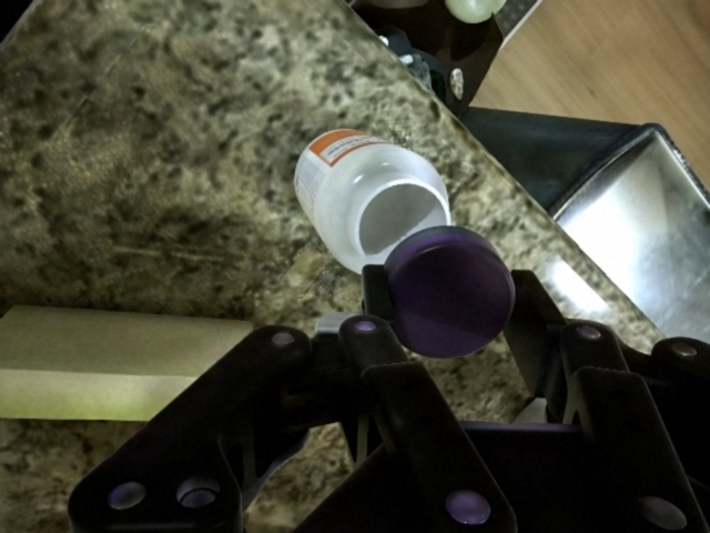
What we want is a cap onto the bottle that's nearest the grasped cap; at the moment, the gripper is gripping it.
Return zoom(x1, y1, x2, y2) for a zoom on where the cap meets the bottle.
zoom(330, 130, 590, 390)
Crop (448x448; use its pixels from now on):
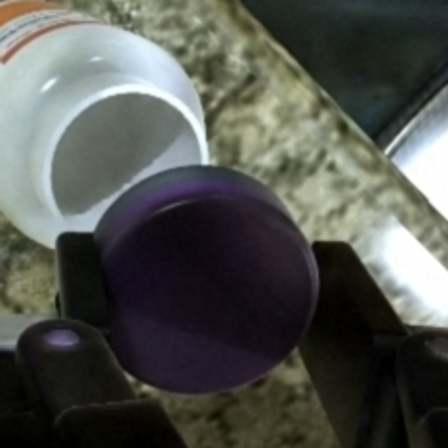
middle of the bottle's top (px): (127, 171)
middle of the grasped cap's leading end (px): (192, 265)
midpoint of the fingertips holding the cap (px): (194, 283)
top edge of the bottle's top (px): (129, 83)
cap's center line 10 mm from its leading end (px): (201, 291)
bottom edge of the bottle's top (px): (124, 254)
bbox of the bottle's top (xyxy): [43, 85, 209, 253]
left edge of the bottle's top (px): (41, 176)
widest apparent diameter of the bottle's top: 175 px
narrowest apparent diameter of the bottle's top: 159 px
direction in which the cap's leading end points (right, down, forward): [-0.02, -0.42, 0.91]
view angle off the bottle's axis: 23 degrees
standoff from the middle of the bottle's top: 0.020 m
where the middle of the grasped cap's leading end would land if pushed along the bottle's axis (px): (156, 232)
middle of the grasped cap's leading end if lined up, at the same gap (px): (161, 199)
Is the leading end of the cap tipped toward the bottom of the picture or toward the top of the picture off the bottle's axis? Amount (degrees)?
6 degrees up
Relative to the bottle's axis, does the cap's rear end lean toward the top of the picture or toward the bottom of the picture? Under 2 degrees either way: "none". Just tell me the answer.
down
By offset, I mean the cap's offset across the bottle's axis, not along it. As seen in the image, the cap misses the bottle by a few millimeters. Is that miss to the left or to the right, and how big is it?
To the right, 7 mm
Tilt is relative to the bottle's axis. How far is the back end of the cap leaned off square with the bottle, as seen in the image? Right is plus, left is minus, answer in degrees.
-12°
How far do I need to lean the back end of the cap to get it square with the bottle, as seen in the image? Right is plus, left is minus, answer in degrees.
12°
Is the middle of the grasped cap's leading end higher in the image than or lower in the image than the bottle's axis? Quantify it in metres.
0.013 m lower
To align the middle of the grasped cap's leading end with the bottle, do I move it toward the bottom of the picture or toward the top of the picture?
up
